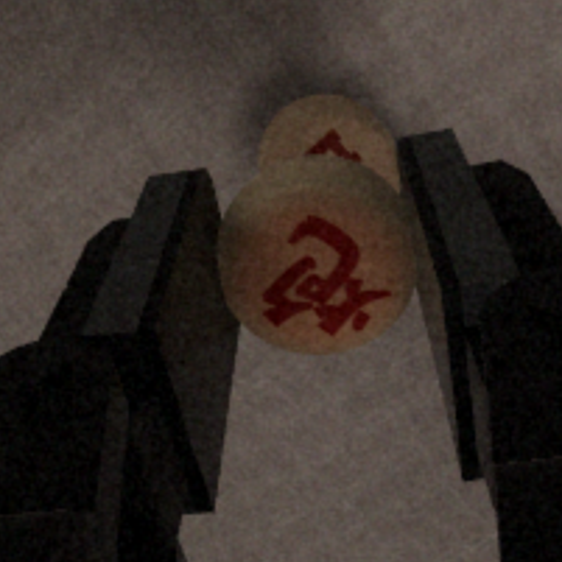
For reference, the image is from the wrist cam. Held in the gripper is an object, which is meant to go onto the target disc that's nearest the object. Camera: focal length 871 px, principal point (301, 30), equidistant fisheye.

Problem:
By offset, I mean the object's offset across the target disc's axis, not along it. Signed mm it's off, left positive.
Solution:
2.2 mm
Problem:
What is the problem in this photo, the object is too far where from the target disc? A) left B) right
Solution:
A
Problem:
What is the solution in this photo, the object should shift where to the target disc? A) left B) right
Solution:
B
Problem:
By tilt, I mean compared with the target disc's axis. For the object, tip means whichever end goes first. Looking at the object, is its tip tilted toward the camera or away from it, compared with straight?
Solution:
toward
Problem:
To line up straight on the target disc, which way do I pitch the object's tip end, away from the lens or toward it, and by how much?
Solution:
Away from the lens, 5°
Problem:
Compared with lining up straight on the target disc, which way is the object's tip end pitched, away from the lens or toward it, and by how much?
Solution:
Toward the lens, 5°
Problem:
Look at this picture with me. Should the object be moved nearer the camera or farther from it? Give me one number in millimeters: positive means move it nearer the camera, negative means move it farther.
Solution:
-4.8 mm
